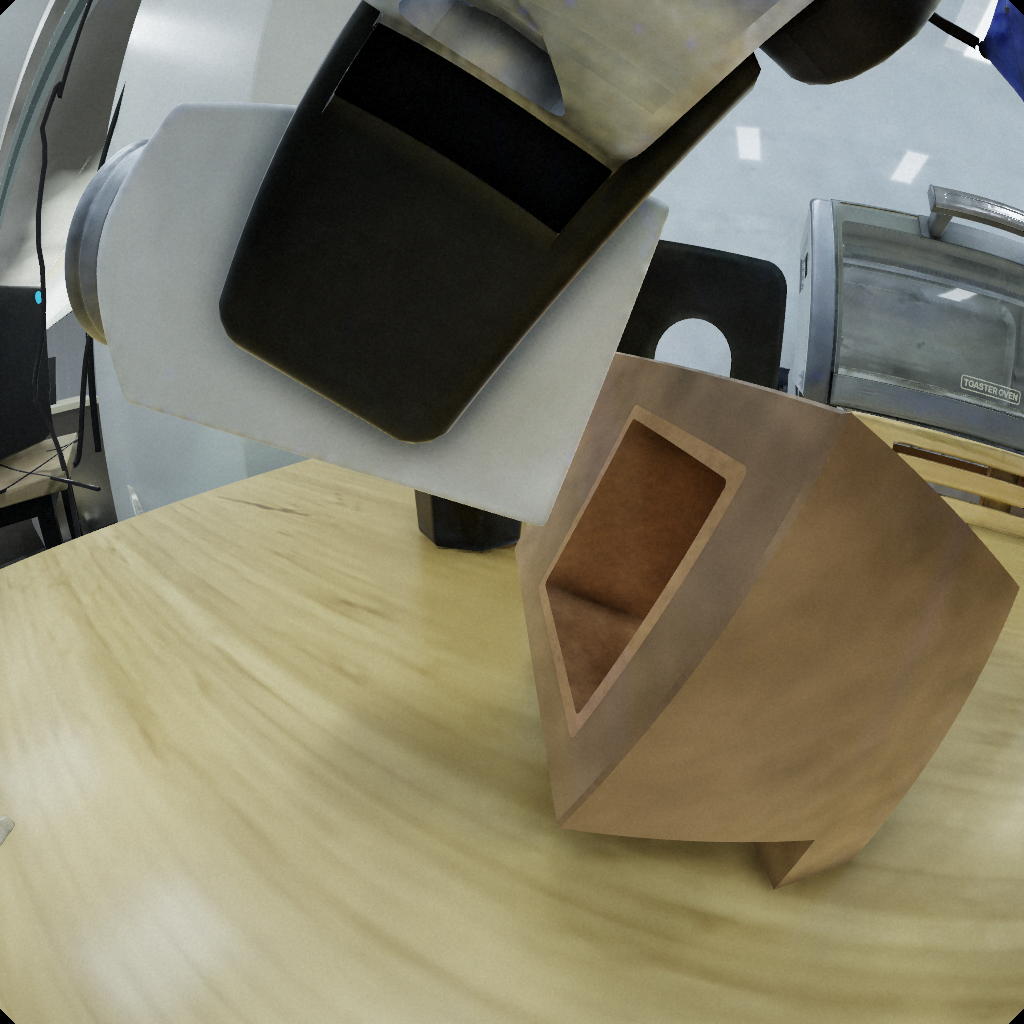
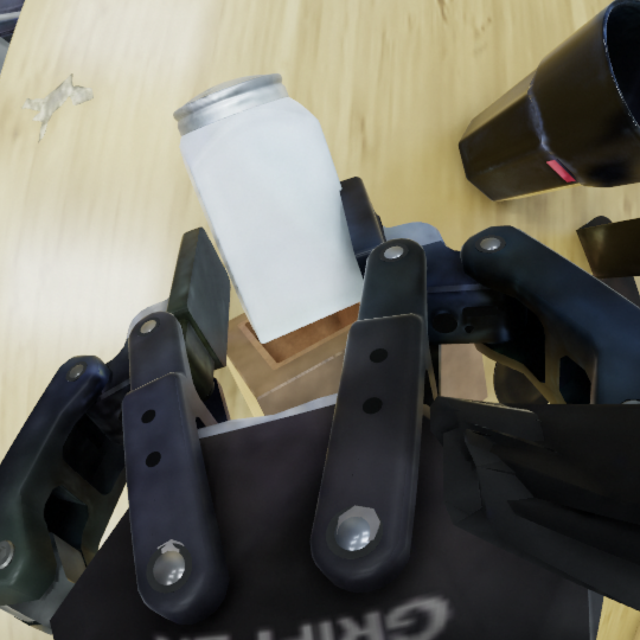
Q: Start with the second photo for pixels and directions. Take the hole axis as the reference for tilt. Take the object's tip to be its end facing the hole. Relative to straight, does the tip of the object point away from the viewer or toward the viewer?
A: toward
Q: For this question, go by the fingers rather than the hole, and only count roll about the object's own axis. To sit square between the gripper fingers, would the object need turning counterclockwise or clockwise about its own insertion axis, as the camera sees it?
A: Clockwise
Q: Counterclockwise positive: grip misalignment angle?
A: +18°
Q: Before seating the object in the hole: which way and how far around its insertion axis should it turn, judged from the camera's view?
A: counterclockwise 7°
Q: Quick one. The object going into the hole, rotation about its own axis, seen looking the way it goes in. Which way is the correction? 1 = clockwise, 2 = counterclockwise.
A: 2
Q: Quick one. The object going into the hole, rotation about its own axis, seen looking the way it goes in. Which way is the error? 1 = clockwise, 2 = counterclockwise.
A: 1
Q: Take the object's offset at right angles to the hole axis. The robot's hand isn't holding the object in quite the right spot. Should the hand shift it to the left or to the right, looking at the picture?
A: It should shift it to the left.
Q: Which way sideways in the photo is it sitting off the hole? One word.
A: right
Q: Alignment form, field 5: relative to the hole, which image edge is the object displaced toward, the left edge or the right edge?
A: Right edge
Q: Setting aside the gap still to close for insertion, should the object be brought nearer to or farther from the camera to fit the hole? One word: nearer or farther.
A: farther
